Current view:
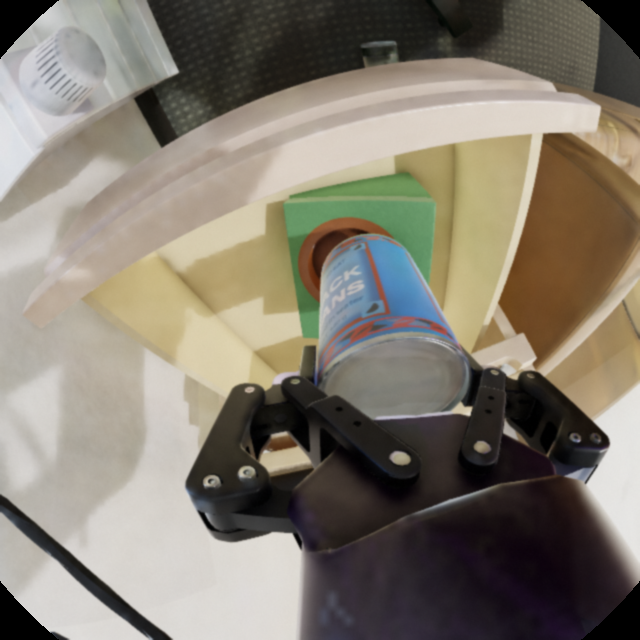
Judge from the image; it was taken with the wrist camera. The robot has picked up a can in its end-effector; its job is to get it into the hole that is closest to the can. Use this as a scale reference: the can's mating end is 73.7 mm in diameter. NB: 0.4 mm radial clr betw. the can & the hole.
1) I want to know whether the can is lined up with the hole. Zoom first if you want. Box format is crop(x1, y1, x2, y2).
crop(220, 200, 500, 480)
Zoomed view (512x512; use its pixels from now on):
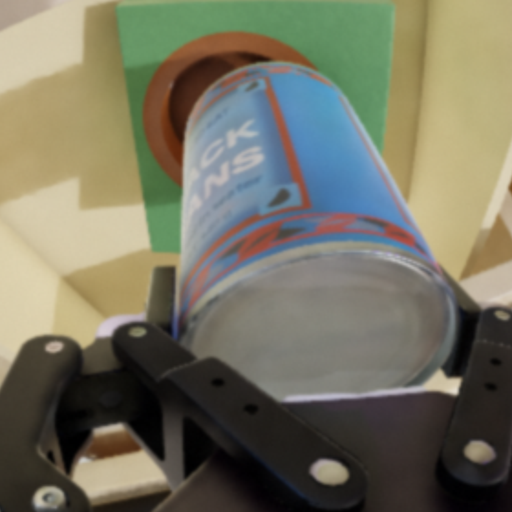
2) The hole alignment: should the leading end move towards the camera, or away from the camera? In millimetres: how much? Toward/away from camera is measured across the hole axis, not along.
Away, 7 mm
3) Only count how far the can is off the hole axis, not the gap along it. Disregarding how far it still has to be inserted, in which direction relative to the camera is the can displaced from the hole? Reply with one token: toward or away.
toward
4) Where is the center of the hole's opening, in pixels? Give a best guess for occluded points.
(238, 127)
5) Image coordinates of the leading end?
(271, 142)
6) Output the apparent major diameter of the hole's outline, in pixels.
158 px
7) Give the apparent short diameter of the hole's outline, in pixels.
141 px
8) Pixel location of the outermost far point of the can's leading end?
(256, 211)
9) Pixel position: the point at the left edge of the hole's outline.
(161, 113)
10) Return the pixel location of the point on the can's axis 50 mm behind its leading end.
(289, 213)
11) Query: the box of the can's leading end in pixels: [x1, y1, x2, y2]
[185, 61, 355, 211]
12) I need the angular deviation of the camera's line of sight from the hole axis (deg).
27 deg
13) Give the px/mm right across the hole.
2.1
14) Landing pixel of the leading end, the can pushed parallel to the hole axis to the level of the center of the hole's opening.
(274, 120)
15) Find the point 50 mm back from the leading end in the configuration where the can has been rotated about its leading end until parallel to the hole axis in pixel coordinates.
(263, 209)
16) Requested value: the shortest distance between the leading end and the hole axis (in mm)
17 mm
